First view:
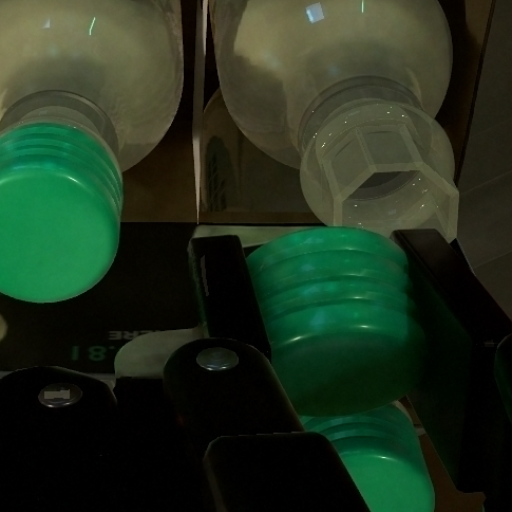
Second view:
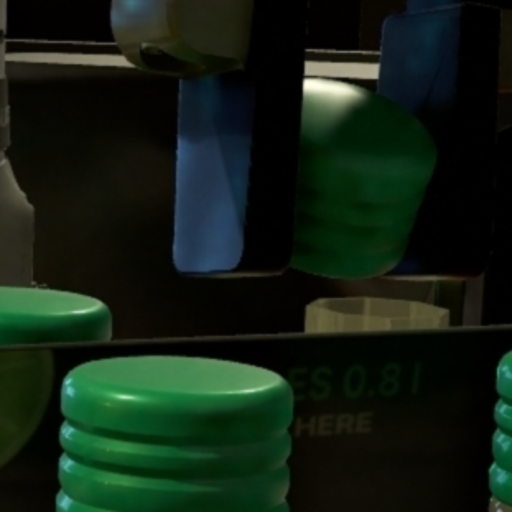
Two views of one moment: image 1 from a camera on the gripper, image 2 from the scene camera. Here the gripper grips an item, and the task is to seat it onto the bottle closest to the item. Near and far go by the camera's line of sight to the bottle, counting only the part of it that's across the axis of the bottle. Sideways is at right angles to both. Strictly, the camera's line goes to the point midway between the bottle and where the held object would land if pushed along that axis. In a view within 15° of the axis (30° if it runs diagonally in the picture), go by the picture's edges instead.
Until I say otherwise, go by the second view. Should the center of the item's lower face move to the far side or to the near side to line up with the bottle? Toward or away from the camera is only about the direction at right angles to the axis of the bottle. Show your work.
The second view: leading end at [311, 230], bottle at [378, 307]
The first view: leading end at [320, 273], bottle at [395, 218]
Let g be the gap along the axis, d the offset away from the second view's camera, and s the offset to the right in the second view
s ≈ -9.7 mm
In the second view it looks 10.0 mm out along the axis: 0.99 g + 0.14 d = 10.0
In the first view it looks -13.0 mm across the axis (right is positive): 0.79 d + 0.61 s = -13.0
Solving: g = 11.4 mm, d = -9.0 mm
Answer: far side
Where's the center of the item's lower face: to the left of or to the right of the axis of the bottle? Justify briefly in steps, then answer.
Leading end at [311, 230], bottle at [378, 307]
Gap along the axis ≈ 11.4 mm
Pushed straight on, it lands at [307, 313]
Its miss has a component of 70.1 px left
Scale that way ≈ 7.21 px/mm
Offset = 70.1 / 7.21 = 9.7 mm
Answer: left
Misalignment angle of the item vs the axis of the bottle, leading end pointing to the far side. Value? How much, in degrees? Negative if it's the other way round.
21
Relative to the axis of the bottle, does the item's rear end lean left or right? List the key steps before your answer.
Leading end at [311, 230]
10 mm back along its center line: [333, 168]
If it were straight, that would be at [315, 157]
The difference has a component of 18.2 px right
At about 7.4 px/mm, that's 18.2 / 7.4 = 2.5 mm
Its rear end leans asin(2.5 / 10) = 14° that way, so its leading end points left
Answer: right
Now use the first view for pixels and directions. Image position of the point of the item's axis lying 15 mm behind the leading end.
[334, 364]
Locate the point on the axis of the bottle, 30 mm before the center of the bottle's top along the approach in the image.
[439, 328]
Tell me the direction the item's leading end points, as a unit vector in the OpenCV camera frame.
[0.00, -0.78, 0.62]
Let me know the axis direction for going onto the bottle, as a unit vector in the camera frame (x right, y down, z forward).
[0.06, -0.44, 0.89]
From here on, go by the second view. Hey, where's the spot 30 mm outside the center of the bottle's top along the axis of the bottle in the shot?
[390, 94]
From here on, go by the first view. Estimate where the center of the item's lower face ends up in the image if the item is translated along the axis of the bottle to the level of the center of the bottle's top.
[310, 235]
